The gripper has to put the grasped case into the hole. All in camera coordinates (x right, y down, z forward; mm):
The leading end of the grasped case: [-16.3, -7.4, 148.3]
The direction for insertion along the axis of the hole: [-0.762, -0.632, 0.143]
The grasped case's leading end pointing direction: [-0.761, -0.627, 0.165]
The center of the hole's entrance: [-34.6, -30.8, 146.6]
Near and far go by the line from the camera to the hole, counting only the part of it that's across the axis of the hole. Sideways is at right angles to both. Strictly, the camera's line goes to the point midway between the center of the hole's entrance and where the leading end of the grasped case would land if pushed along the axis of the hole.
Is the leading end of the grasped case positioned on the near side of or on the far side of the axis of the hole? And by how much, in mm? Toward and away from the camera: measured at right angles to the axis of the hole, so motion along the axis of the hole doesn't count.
Far side, 6 mm
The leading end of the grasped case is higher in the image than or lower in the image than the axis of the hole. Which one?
Lower
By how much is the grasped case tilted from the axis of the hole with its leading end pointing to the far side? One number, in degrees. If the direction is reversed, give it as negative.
+1
